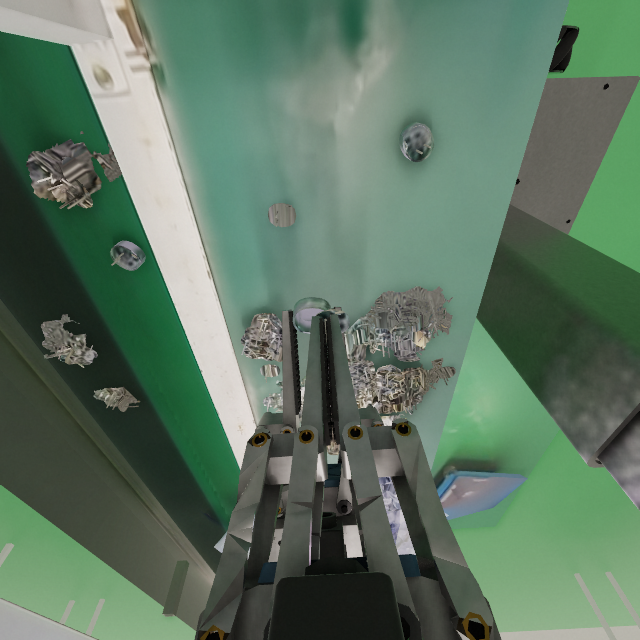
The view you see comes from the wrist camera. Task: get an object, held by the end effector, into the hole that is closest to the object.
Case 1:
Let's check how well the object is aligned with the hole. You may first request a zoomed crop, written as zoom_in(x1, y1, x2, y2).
zoom_in(270, 250, 380, 360)
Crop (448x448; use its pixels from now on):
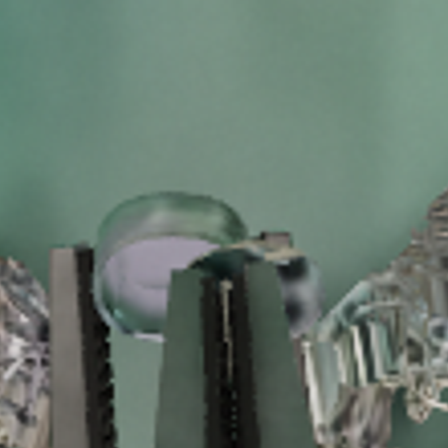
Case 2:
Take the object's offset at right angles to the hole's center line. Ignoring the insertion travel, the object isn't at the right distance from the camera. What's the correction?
Move it farther from the camera.
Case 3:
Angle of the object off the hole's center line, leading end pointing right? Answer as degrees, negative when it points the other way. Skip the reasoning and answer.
+1
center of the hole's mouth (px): (172, 288)
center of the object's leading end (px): (250, 294)
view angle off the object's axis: 35 degrees
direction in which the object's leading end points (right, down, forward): [-0.02, -0.57, 0.82]
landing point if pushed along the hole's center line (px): (247, 269)
